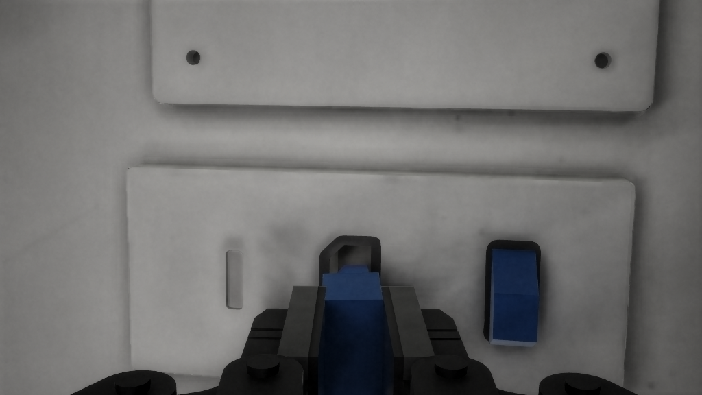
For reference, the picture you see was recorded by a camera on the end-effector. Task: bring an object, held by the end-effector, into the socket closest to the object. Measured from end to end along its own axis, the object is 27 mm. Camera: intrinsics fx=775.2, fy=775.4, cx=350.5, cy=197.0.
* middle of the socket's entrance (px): (349, 284)
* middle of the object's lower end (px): (351, 301)
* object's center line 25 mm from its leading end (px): (352, 345)
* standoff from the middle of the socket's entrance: 2 mm
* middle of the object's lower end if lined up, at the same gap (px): (348, 286)
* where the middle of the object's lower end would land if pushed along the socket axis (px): (352, 300)
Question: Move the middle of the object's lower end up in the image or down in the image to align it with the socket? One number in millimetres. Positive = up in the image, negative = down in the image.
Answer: 4
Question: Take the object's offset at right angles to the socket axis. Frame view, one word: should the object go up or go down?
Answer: up
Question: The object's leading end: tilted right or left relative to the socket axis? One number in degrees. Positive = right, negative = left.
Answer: -10.2
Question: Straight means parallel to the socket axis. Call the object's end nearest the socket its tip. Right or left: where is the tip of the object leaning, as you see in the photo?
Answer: left
